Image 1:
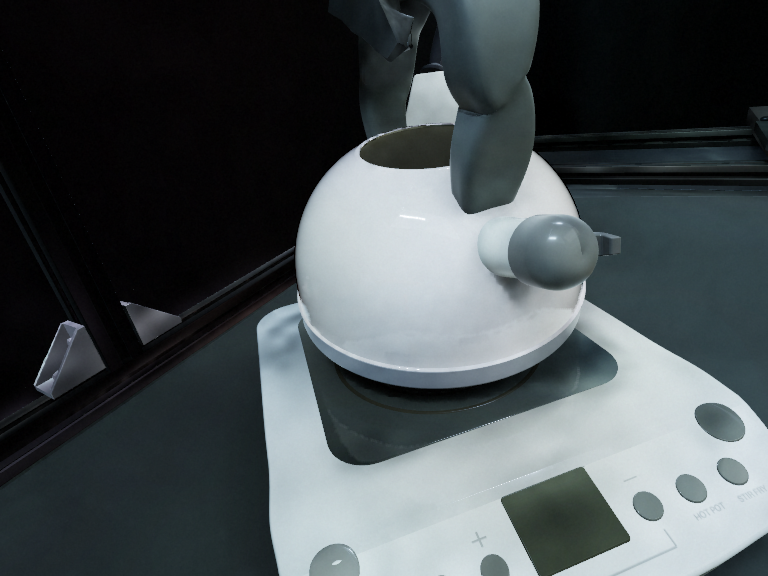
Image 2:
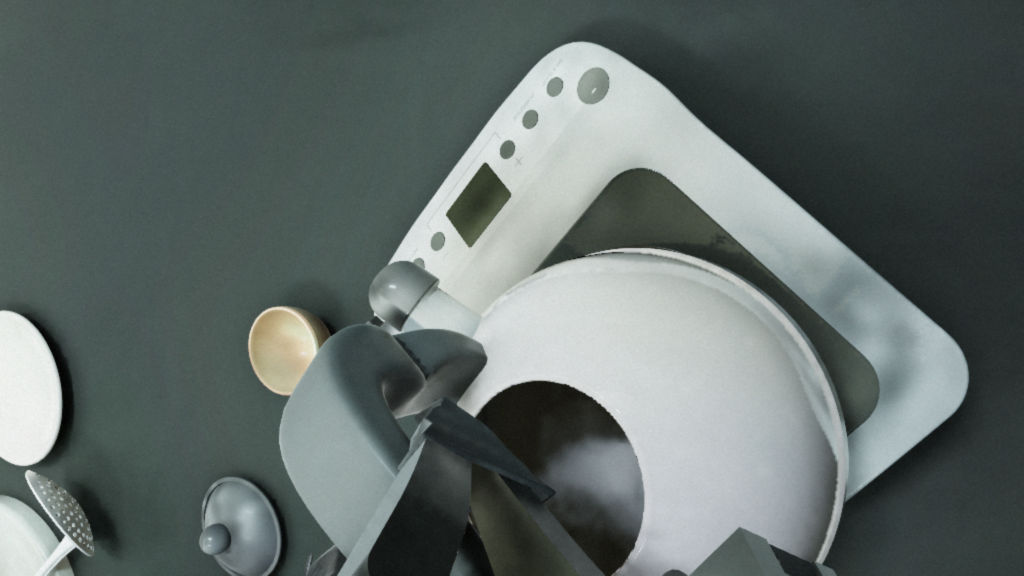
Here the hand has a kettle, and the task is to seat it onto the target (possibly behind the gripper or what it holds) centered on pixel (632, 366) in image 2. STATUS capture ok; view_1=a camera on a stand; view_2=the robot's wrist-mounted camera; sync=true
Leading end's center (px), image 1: [435, 287]
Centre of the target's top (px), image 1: [437, 345]
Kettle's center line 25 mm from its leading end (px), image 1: [433, 240]
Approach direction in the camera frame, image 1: [0.14, 0.88, 0.45]
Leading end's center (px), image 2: [642, 438]
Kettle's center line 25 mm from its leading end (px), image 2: [612, 453]
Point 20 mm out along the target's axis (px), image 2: [615, 378]
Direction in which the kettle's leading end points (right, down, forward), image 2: [0.52, 0.00, 0.86]
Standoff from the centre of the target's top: 16.9 mm
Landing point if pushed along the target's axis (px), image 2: [656, 425]
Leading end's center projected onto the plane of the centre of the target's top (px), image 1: [438, 318]

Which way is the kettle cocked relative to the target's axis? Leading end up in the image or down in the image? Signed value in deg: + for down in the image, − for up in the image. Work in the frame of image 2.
6

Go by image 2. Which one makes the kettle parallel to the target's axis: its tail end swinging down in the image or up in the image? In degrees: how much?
6 deg down

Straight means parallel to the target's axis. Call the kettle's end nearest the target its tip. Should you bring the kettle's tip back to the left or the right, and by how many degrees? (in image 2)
The left, 5°

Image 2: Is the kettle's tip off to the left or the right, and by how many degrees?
The right, 5°

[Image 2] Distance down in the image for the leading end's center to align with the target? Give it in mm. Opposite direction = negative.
-20.1

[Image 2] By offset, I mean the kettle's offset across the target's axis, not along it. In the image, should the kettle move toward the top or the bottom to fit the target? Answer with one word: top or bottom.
top
